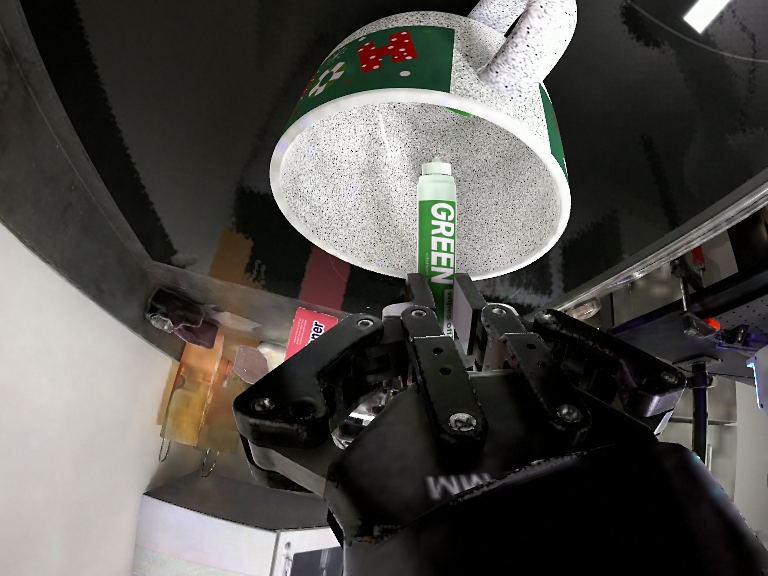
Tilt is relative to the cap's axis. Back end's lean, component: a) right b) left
a
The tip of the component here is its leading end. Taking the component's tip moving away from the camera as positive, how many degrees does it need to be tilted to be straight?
-11°
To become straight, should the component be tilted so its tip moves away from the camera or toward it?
It should be tilted so its tip moves toward the camera.
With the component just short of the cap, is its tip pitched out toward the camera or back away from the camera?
Back away from the camera
